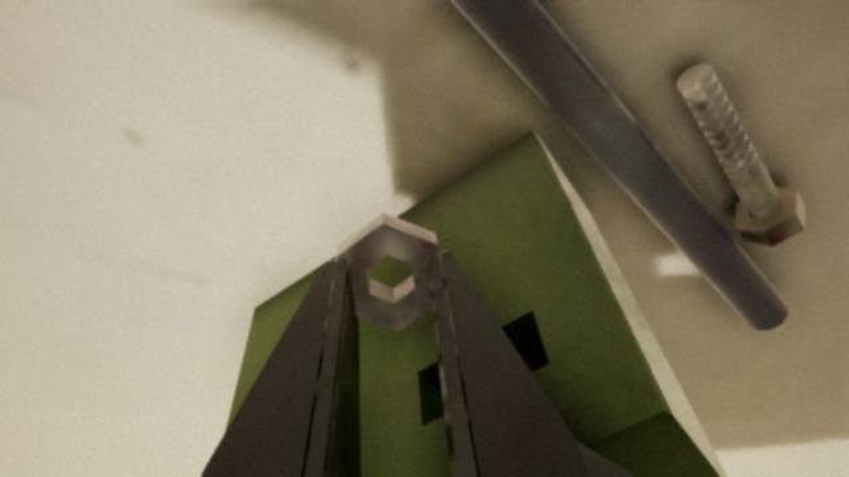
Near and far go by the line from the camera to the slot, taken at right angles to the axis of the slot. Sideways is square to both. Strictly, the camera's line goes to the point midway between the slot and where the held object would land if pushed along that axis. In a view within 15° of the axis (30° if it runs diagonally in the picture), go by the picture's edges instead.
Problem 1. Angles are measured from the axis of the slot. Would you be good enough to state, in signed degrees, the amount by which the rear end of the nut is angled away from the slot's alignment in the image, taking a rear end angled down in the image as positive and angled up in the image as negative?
-6°

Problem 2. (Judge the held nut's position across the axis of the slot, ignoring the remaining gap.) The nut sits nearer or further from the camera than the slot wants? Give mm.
Further, 2.8 mm.

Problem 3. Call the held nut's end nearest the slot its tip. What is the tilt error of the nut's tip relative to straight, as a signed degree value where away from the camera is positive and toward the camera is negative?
-13°

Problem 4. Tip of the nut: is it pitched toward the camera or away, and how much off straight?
Toward, 13°

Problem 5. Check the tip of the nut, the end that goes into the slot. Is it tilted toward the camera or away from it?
Toward the camera

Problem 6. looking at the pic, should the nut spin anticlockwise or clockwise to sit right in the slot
clockwise

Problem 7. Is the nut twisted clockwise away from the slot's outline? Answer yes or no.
No

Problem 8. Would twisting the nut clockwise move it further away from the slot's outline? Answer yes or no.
No
